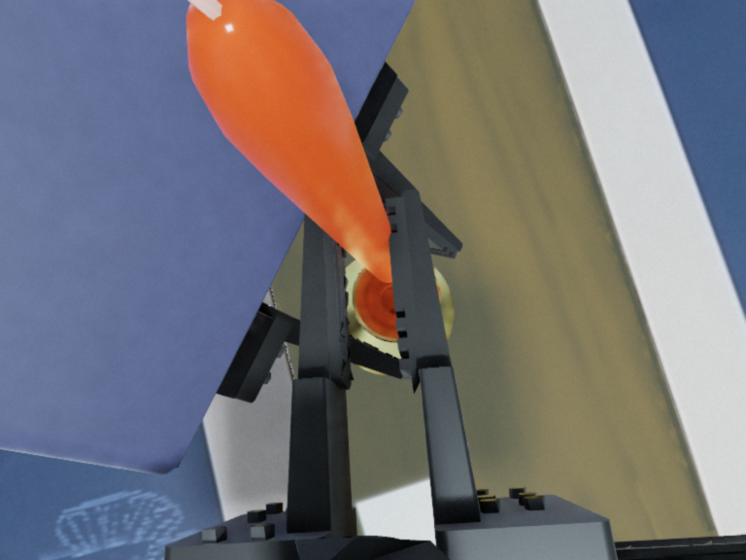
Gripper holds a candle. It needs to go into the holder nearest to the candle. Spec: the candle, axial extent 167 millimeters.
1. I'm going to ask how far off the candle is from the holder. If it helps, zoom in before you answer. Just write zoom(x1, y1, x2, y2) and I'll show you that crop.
zoom(260, 100, 500, 340)
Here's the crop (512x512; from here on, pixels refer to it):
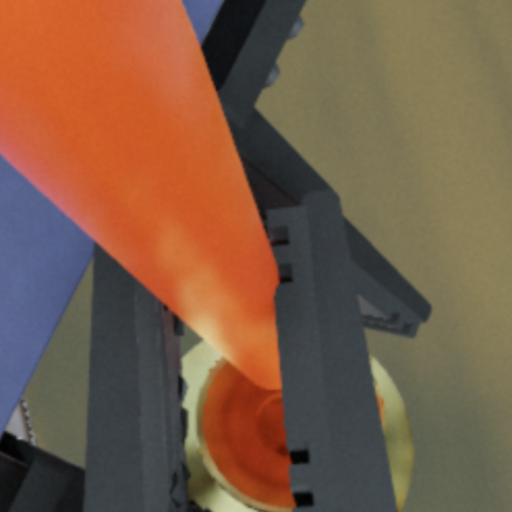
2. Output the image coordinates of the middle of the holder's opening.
(290, 420)
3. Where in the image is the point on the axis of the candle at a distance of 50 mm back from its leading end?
(251, 324)
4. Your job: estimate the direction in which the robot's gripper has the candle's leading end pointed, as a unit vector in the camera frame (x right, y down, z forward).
[0.09, 0.06, 0.99]
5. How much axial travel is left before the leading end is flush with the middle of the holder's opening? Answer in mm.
Unclear from nearly end-on: about 0 to 9 mm. A look from the side would help.
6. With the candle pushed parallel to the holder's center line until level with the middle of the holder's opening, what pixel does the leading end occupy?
(273, 362)
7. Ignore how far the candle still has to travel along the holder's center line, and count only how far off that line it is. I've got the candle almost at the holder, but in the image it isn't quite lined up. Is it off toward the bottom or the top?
top
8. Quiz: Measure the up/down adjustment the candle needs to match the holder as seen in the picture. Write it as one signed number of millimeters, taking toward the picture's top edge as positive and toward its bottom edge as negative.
-10.7 mm
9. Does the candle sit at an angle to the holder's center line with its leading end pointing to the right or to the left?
Right
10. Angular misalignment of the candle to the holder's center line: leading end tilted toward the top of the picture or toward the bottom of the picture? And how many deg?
Up, 5 degrees
